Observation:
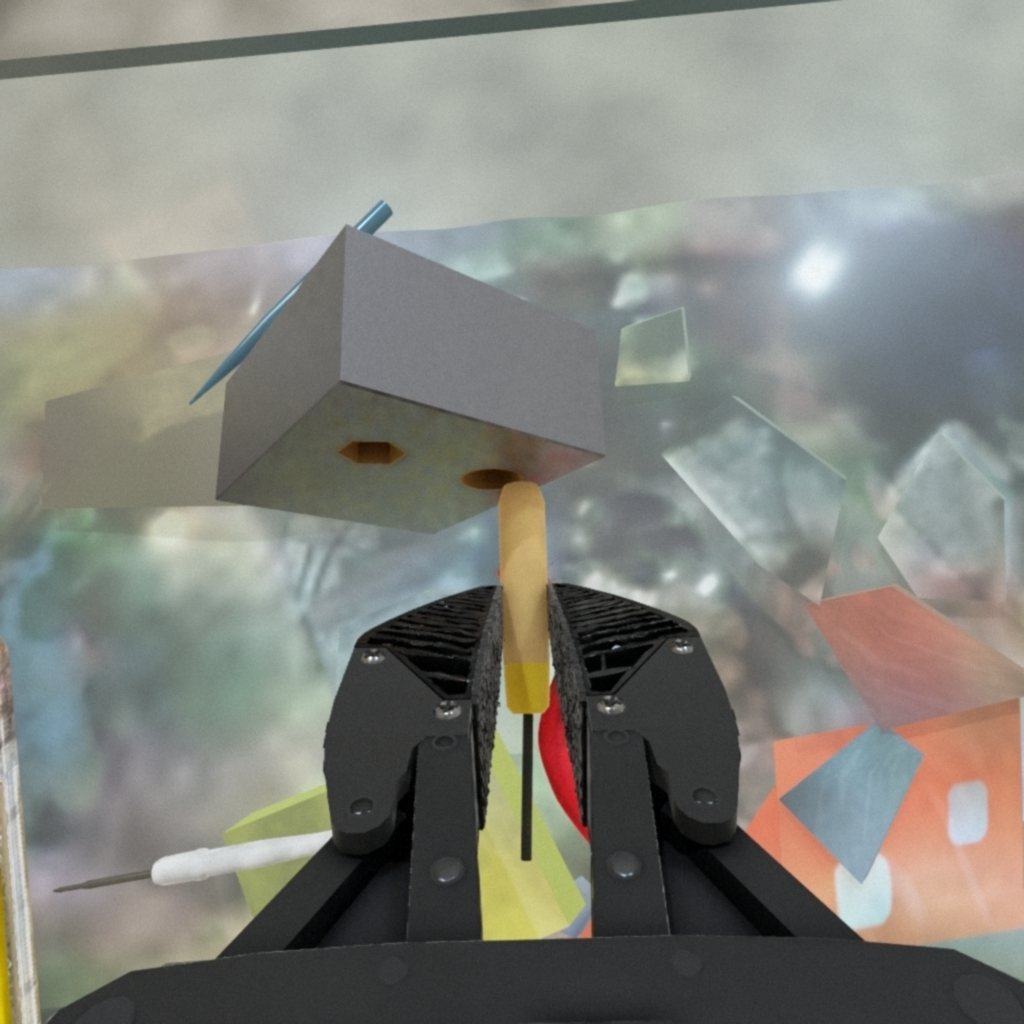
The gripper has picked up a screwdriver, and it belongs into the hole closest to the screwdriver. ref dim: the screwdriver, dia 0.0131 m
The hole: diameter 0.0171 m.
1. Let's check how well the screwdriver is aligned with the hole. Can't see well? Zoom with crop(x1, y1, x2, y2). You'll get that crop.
crop(400, 470, 620, 690)
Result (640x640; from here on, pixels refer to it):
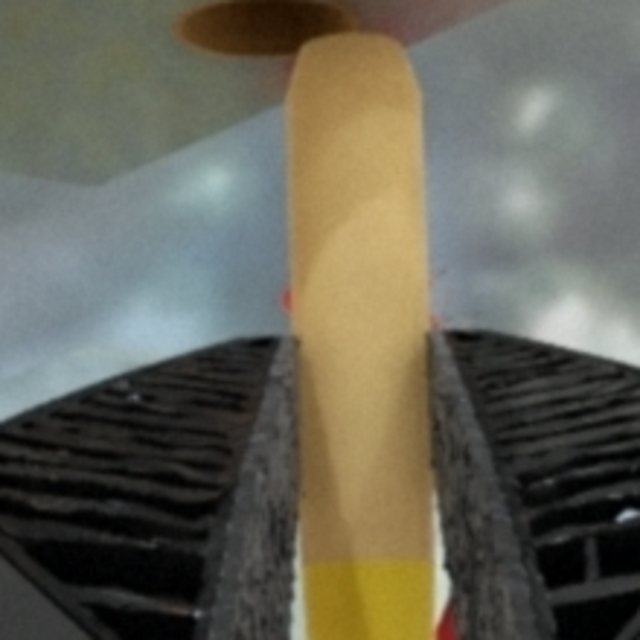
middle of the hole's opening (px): (266, 28)
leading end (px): (351, 50)
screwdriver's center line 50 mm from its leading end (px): (368, 571)
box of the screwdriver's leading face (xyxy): [296, 31, 407, 67]
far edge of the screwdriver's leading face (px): (351, 67)
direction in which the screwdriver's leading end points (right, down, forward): [-0.03, -0.96, 0.29]
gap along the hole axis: 3.6 mm
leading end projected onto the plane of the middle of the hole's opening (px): (350, 15)
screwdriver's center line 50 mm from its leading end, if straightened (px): (375, 570)
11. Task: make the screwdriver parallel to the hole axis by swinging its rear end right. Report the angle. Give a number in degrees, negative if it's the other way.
1
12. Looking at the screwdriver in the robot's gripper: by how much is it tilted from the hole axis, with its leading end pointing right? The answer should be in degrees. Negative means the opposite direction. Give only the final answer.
1
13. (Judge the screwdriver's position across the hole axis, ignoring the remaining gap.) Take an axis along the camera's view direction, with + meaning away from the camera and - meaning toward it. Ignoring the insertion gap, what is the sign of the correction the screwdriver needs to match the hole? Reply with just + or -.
+
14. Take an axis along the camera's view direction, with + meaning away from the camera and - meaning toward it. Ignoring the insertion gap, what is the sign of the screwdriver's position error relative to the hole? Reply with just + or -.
-
